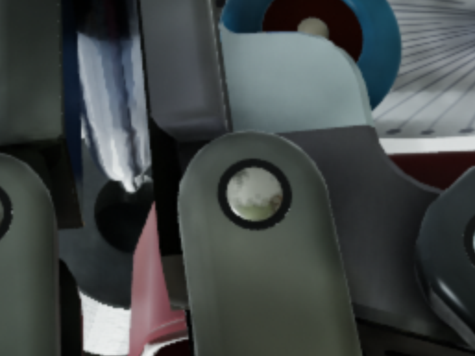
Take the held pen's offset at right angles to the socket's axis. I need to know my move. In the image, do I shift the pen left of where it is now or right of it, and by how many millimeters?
Right of it, 1.7 mm
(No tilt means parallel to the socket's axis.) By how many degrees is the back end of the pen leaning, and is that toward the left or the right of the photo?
9°, toward the left.
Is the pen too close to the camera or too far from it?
Too far
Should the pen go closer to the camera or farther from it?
Closer
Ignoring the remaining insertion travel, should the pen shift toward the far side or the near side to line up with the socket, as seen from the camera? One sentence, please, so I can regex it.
It should shift toward the near side.
